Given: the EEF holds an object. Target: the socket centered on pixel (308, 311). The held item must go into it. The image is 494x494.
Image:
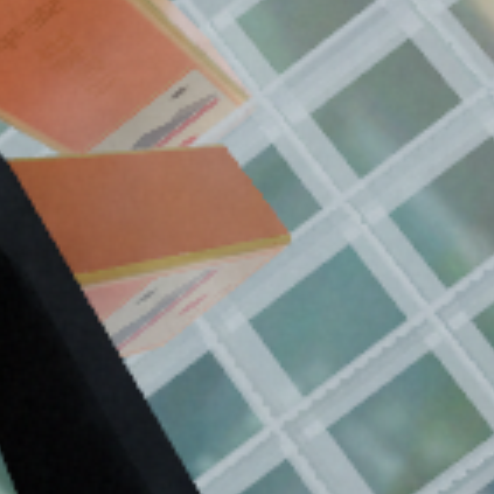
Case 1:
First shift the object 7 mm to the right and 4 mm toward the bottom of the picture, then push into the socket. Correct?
No. Tilt the object's back end 10.4 degrees to the right and 10.1 degrees toward the top of the picture, pivoting on its leading end. Then make that move, and push it straight in.
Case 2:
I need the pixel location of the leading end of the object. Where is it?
(191, 245)
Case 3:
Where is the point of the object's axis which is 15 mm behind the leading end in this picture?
(125, 257)
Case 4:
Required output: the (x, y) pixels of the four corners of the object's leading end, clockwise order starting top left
(90, 250), (224, 139), (297, 239), (158, 350)
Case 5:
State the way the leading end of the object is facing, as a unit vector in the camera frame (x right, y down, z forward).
[0.50, 0.11, 0.86]
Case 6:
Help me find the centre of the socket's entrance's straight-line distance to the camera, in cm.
21.5 cm
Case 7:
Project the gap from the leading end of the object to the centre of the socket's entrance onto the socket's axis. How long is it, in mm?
Unclear from nearly end-on: probably 6 to 29 mm. A side view would help.
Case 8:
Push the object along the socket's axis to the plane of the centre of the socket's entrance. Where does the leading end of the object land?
(243, 273)
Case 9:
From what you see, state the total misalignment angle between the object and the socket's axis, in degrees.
14.5
